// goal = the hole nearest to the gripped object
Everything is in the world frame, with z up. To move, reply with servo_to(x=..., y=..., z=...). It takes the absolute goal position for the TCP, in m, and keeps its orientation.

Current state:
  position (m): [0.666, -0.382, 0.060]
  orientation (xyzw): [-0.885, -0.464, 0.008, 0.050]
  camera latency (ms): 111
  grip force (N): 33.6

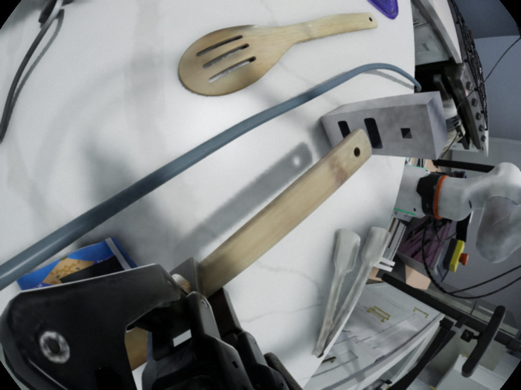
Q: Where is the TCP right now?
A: [0.666, -0.382, 0.060]
